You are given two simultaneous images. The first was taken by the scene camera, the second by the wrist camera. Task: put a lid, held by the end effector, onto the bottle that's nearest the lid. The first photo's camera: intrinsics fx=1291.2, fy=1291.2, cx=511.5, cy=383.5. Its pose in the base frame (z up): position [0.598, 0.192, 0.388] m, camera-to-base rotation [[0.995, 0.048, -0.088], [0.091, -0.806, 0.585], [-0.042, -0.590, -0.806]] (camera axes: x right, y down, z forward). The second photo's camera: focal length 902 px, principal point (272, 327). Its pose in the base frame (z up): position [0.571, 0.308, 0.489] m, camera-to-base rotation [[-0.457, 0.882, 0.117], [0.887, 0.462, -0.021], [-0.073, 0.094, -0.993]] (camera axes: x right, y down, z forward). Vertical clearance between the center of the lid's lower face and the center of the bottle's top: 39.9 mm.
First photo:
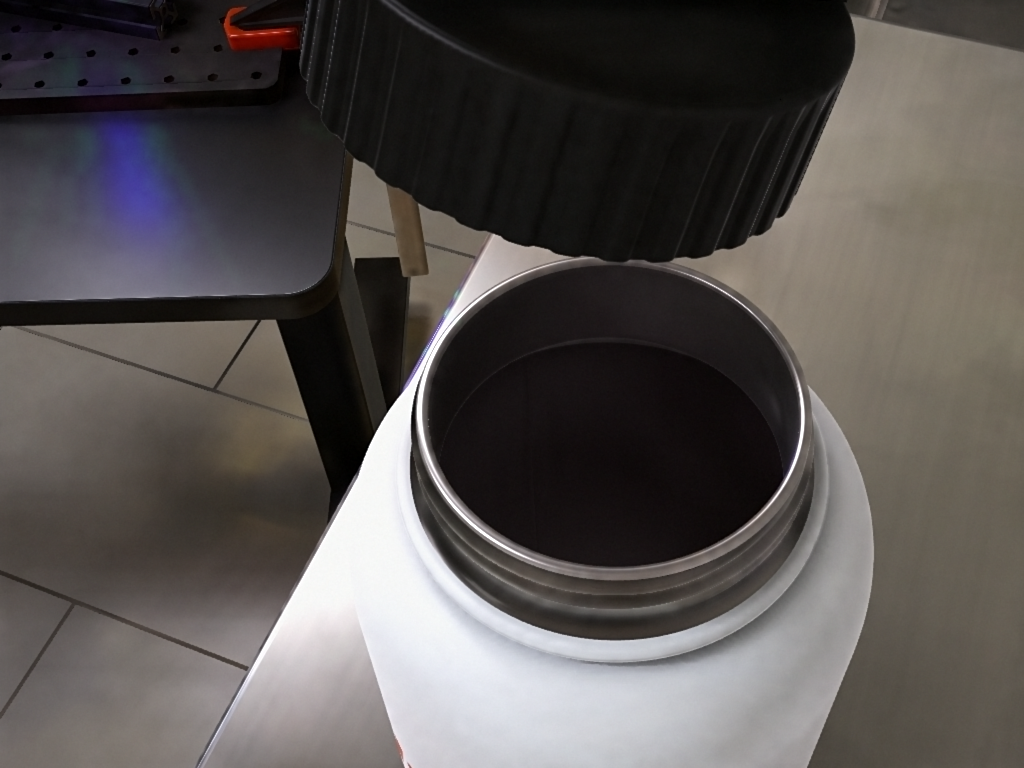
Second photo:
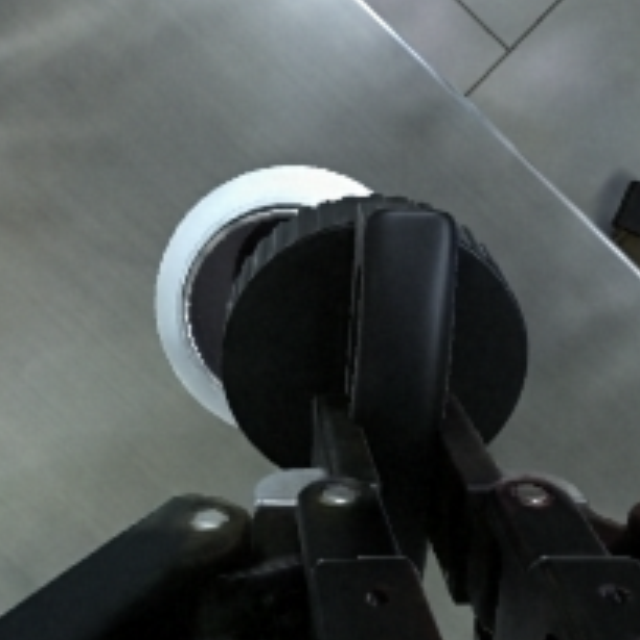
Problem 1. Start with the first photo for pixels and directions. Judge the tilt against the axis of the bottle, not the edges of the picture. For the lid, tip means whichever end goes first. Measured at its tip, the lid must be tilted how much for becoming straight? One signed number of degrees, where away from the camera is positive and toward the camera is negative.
+11°
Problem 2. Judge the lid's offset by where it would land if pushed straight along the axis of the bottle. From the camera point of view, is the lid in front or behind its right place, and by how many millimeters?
Behind, 21.0 mm
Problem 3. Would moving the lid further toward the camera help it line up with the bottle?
Yes
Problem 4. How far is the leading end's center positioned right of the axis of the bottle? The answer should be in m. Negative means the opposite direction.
-0.0082
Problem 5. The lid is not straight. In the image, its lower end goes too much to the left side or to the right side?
left
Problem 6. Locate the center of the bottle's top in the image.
(612, 400)
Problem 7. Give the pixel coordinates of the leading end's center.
(555, 99)
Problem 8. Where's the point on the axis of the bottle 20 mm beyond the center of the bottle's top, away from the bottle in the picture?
(615, 315)
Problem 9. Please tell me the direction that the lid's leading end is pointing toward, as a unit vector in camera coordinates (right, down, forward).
[-0.23, 0.70, 0.67]
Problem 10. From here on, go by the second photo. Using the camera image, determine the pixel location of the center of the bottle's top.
(283, 312)
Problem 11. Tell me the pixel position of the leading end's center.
(366, 330)
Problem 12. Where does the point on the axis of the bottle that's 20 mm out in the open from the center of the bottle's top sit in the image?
(279, 318)
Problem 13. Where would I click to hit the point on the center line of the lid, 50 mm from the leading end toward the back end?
(387, 436)
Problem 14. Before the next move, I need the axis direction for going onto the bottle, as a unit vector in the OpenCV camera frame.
[0.07, -0.09, 0.99]
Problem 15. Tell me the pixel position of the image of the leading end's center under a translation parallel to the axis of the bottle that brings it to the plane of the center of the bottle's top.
(362, 316)
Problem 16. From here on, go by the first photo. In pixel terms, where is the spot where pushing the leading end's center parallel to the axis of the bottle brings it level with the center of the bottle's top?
(559, 292)
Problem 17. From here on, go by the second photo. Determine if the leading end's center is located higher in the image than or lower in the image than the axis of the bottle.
Lower
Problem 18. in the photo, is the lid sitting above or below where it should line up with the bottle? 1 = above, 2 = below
2
